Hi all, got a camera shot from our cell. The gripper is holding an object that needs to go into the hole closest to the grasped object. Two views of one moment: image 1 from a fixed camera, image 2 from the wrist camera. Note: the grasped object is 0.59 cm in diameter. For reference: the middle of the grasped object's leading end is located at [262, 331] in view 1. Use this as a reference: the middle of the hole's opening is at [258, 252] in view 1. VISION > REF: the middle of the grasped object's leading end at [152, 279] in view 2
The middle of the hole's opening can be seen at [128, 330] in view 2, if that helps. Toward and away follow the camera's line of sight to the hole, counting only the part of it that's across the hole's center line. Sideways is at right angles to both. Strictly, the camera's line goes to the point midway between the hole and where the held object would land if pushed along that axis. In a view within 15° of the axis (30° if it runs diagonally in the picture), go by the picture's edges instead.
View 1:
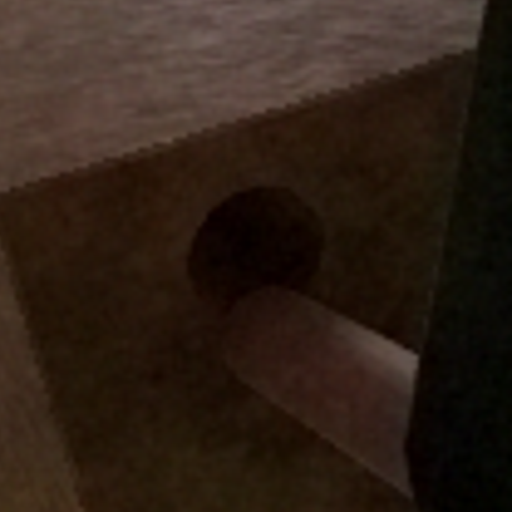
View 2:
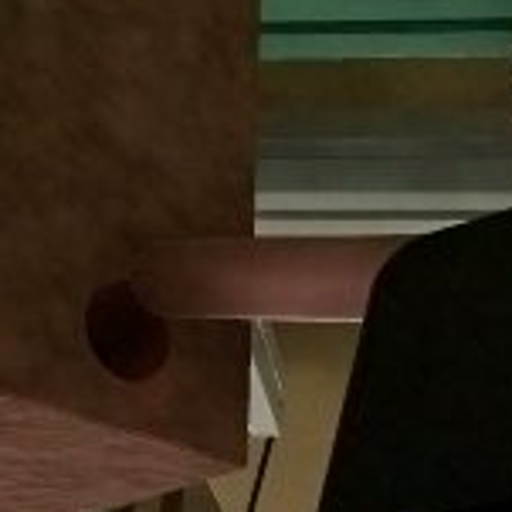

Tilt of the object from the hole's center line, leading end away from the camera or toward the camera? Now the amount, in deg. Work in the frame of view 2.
8° away
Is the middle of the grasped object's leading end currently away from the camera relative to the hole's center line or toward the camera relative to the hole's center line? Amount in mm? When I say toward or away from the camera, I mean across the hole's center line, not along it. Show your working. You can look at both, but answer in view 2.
View 2: leading end at [152, 279], hole at [128, 330]
View 1: leading end at [262, 331], hole at [258, 252]
Let g be the gap along the axis, d the offset away from view 2's camera, and s the offset downward in view 2
s ≈ -3.0 mm
In view 2 it looks 3.3 mm out along the axis: 0.67 g + 0.74 d + 0.01 s = 3.3
In view 1 it looks 3.1 mm across the axis (down is positive): 1.0 d + 0.07 s = 3.1
Solving: g = 1.3 mm, d = 3.3 mm
So: 3.3 mm away
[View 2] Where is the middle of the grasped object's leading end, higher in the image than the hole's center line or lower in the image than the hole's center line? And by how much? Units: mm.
3.0 mm higher
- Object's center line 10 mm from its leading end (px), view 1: [332, 373]
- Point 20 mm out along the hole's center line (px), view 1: [440, 427]
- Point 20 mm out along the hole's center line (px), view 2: [305, 257]
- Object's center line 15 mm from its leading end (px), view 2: [278, 278]
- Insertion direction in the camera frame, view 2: [-0.66, 0.25, 0.71]
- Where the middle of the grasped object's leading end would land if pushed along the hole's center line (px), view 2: [141, 283]
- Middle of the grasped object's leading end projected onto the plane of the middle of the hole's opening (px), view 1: [252, 320]
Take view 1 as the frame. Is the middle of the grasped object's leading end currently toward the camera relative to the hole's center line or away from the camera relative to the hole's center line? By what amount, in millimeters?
3.3 mm away
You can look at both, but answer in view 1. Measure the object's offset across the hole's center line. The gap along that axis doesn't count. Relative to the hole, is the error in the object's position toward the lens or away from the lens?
Away from the lens
